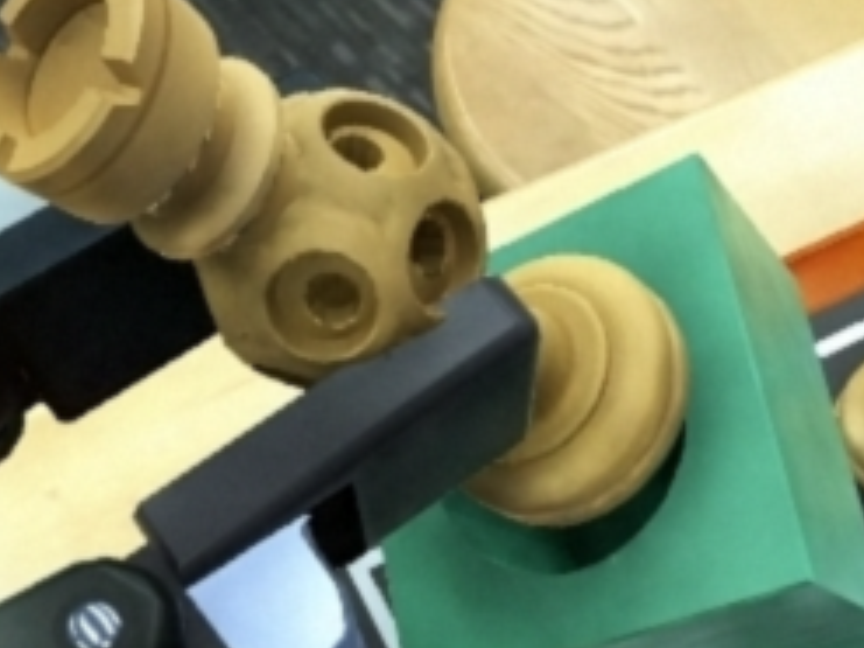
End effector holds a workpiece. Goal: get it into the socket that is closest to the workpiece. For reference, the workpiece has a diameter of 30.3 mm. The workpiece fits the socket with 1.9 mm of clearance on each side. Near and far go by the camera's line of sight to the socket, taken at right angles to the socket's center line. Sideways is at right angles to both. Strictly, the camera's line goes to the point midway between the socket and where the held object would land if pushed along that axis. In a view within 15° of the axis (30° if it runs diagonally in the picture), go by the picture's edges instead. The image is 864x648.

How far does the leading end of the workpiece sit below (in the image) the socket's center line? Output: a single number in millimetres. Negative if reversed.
-4.6
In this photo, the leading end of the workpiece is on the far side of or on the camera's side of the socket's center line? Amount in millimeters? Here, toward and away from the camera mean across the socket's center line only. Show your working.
Leading end at (574, 403), socket at (552, 436)
Gap along the axis ≈ 4.4 mm
Pushed straight in, it lands at (590, 412)
Its miss has a component of 21.4 px towards the camera
Scale that way ≈ 7.2 px/mm
Offset = 21.4 / 7.2 = 3.0 mm
=> 3.0 mm to the camera's side
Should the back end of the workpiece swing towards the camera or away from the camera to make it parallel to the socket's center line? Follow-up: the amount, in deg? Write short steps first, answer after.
If it were straight, the workpiece would be seen about 30° from end-on
It's seen about 34° from end-on
Its back end leans 34 - 30 = 4° away from the camera, so its leading end points towards the camera
=> 4° towards
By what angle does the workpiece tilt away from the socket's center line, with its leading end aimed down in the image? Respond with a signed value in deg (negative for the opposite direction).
2
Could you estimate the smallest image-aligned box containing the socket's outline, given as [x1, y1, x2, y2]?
[433, 299, 685, 576]
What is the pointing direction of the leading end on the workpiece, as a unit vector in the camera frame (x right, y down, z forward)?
[0.53, 0.18, 0.83]
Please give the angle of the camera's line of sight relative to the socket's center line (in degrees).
30
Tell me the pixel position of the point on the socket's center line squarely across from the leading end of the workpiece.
(536, 427)
